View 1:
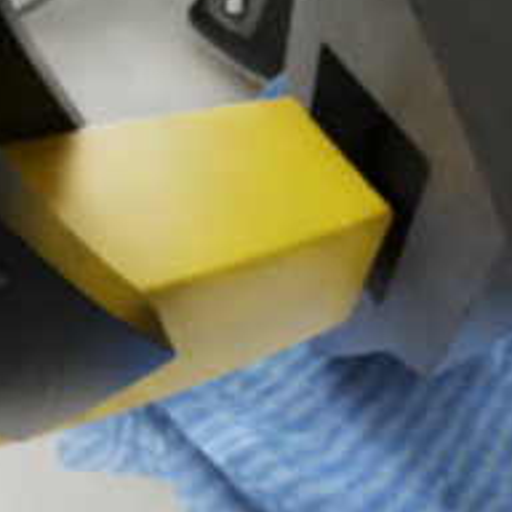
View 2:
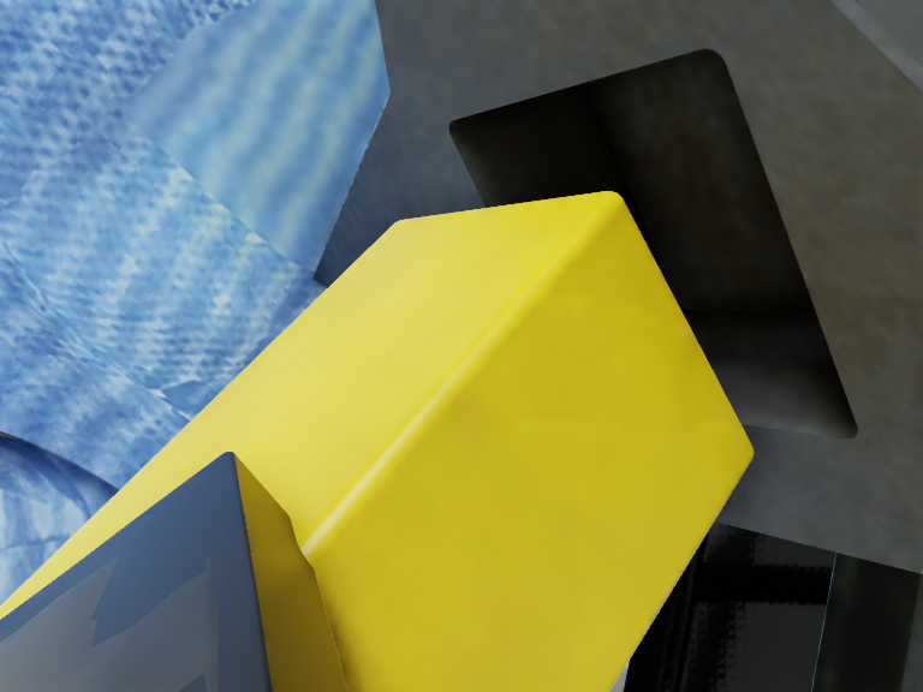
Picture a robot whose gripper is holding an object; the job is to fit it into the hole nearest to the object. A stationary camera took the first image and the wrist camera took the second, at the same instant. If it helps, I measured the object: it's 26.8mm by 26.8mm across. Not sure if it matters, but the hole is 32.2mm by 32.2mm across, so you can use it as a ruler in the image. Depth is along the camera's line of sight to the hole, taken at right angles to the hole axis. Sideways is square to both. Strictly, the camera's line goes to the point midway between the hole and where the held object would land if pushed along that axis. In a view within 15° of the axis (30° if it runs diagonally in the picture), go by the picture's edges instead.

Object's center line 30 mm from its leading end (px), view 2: (345, 603)
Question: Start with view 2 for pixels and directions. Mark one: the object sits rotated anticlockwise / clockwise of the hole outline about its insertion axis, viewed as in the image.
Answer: clockwise
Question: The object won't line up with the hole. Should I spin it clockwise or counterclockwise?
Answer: Spin it 2° counterclockwise.
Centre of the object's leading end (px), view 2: (569, 327)
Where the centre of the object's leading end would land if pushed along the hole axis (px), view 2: (612, 291)
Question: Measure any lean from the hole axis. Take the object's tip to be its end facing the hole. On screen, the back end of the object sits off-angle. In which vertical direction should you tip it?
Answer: Up
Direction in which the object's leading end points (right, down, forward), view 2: [0.59, -0.67, 0.46]
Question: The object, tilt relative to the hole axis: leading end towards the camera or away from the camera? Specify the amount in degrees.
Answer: 0°
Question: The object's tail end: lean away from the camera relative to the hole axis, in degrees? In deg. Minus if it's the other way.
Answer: 0
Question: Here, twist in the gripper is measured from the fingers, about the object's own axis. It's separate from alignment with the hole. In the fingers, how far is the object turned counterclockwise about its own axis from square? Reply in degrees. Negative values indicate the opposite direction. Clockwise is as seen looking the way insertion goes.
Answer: -2
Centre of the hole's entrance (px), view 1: (349, 176)
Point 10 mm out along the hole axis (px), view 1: (291, 189)
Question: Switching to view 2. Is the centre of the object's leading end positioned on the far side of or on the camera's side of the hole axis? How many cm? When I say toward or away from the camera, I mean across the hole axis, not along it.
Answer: Far side, 0.45 cm
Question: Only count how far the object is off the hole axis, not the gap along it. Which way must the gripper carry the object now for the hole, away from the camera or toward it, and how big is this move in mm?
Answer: Toward the camera, 4.5 mm.
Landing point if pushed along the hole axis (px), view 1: (352, 203)
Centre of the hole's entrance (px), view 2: (632, 266)
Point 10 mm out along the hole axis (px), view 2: (556, 330)
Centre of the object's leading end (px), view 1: (319, 212)
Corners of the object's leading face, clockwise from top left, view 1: (292, 92), (398, 212), (348, 322), (267, 210)
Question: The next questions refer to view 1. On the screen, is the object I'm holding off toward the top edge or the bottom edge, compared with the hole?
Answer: bottom
